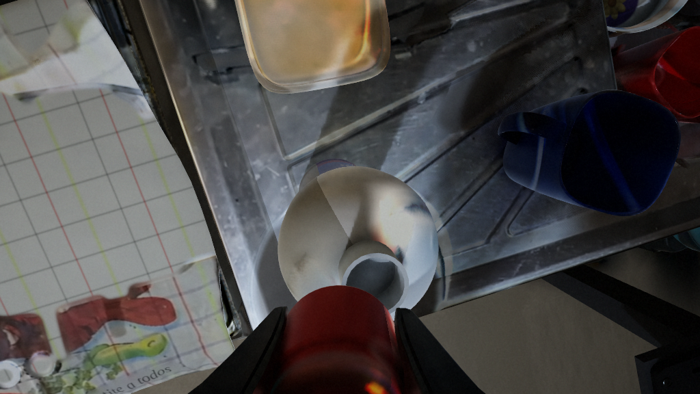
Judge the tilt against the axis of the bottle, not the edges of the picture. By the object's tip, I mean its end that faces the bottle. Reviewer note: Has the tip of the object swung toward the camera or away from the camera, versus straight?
The tip has swung 3° toward the camera.
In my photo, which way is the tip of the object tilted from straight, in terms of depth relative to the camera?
Toward the camera
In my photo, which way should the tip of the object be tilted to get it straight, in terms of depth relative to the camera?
Away from the camera
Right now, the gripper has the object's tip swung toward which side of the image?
Right
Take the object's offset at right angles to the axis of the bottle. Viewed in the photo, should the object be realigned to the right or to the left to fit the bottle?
Right
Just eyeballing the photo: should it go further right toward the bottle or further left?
It should go further right.
